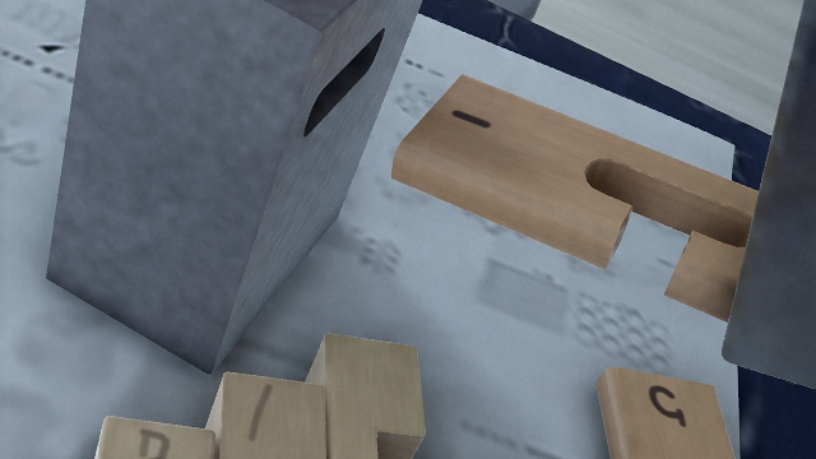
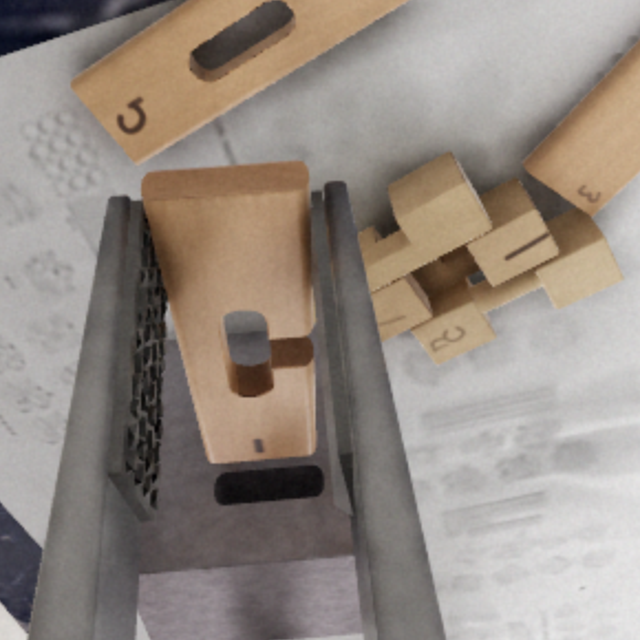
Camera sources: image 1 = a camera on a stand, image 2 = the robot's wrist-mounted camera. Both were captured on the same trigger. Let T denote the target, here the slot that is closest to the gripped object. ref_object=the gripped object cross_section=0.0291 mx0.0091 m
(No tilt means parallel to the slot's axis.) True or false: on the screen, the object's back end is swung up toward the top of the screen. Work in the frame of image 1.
True

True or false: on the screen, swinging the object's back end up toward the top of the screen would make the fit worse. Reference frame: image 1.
True

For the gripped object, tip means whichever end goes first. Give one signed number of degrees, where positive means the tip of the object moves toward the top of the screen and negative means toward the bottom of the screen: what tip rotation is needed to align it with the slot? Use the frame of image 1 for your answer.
6.2

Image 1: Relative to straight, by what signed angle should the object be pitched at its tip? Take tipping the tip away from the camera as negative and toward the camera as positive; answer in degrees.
+8.2°
